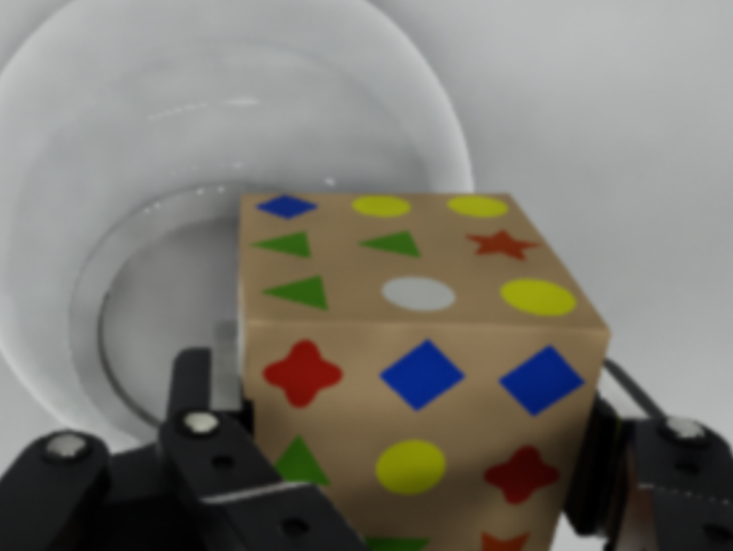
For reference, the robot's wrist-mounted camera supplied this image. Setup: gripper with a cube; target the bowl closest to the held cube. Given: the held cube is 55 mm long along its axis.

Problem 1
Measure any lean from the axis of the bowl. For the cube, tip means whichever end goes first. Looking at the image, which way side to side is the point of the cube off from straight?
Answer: Right

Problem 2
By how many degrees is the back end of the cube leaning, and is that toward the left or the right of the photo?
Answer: 3°, toward the left.

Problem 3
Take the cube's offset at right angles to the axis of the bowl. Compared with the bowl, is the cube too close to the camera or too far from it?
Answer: Too close

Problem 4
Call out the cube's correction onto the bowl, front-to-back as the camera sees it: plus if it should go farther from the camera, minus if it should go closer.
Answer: +3.7 mm

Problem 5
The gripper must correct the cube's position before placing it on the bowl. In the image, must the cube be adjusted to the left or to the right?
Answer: To the left

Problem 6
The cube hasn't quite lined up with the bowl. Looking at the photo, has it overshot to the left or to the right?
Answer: It has overshot to the right.

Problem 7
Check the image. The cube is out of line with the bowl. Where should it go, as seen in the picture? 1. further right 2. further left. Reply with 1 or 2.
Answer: 2
